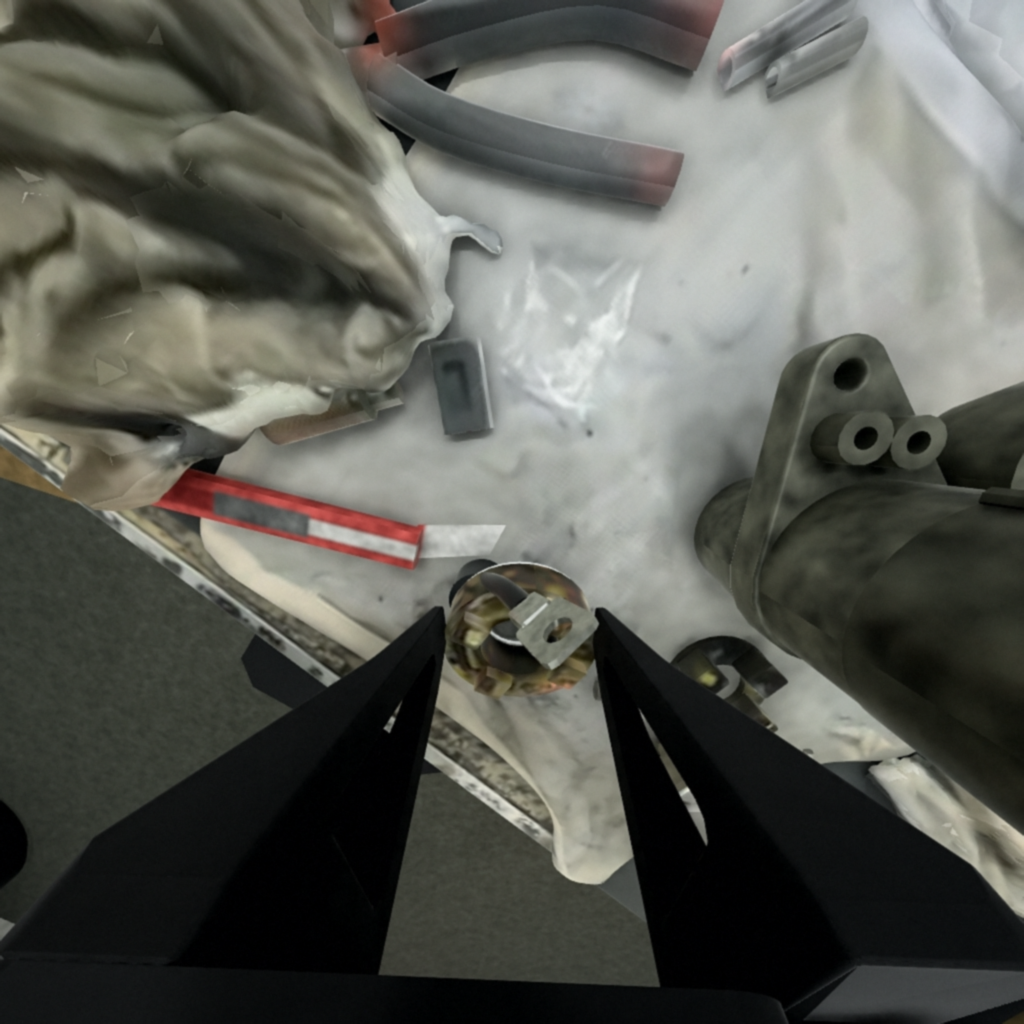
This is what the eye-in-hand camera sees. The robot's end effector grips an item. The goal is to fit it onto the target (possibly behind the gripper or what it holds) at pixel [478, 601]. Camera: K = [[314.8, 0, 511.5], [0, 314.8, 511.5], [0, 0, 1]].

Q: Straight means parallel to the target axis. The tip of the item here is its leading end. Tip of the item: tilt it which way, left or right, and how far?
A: 2° to the right

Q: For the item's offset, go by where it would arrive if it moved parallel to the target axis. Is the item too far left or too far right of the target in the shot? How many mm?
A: Right, 17.9 mm

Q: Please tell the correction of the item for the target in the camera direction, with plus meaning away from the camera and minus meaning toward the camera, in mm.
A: +4.3 mm

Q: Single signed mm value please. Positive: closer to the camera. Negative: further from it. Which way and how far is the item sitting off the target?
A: 4.3

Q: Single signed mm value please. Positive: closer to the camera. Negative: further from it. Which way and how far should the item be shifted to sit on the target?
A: -4.3

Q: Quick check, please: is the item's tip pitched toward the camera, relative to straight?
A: Yes

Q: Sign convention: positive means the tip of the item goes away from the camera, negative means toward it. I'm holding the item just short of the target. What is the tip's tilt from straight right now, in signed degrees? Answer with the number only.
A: -13
